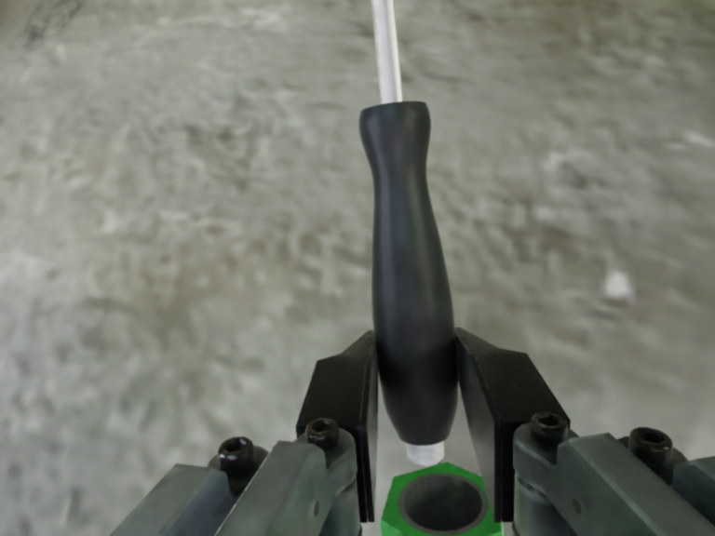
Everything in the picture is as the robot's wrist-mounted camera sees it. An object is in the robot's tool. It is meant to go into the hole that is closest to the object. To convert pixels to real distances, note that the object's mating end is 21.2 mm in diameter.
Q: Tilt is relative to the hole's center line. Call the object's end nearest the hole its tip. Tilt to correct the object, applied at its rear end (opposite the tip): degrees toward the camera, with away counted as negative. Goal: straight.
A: 3.4°
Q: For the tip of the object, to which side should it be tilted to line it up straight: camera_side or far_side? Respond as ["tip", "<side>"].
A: ["tip", "far_side"]
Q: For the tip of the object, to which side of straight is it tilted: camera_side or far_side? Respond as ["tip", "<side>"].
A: ["tip", "camera_side"]
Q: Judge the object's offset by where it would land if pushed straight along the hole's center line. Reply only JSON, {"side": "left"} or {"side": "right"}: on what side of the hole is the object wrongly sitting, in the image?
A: {"side": "left"}
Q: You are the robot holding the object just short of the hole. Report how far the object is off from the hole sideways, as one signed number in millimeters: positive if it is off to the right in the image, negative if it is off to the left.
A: -3.3 mm
